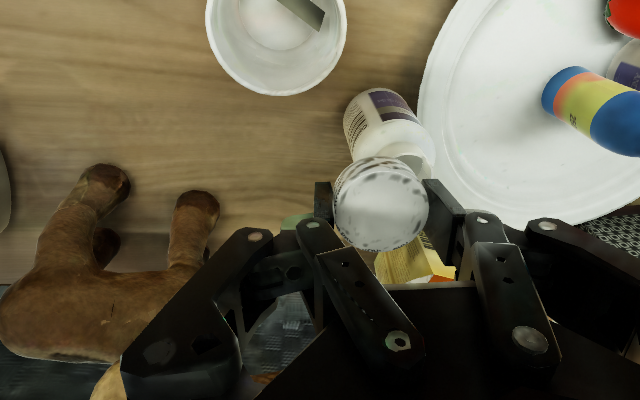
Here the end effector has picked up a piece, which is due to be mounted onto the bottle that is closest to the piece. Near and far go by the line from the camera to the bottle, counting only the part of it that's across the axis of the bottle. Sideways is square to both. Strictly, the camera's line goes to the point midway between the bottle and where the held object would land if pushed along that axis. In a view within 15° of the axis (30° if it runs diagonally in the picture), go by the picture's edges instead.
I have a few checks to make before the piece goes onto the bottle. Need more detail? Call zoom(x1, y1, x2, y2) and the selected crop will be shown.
zoom(190, 60, 440, 310)
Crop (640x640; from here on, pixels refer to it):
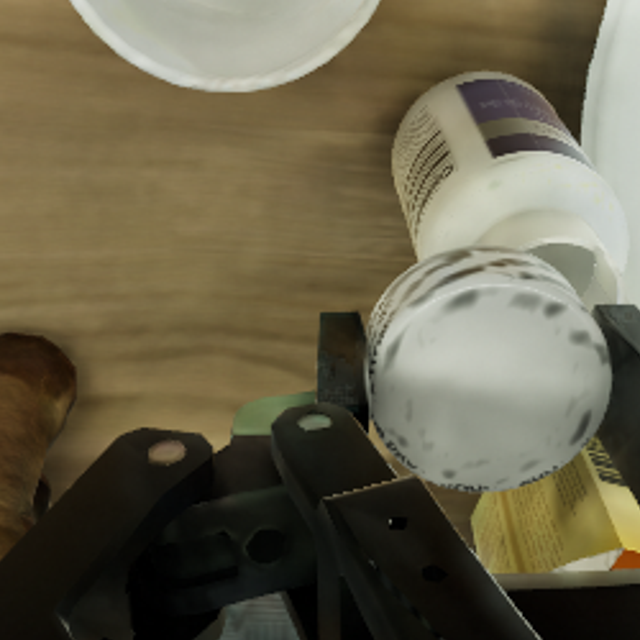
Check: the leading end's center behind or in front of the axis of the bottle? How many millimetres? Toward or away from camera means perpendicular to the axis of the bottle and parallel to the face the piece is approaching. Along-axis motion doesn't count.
In front, 16.6 mm
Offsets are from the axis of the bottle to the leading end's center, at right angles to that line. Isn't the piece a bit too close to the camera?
Yes
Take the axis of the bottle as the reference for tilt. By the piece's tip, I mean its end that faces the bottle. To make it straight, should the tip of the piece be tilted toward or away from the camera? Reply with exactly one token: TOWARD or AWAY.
TOWARD
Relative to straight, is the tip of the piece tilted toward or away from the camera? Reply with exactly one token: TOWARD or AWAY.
AWAY
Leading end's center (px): (474, 346)
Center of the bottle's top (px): (548, 306)
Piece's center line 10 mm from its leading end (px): (483, 371)
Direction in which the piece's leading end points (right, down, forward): [-0.02, -0.43, 0.90]
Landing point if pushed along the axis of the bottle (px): (449, 271)
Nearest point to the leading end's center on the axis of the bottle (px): (586, 383)
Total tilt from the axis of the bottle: 9°
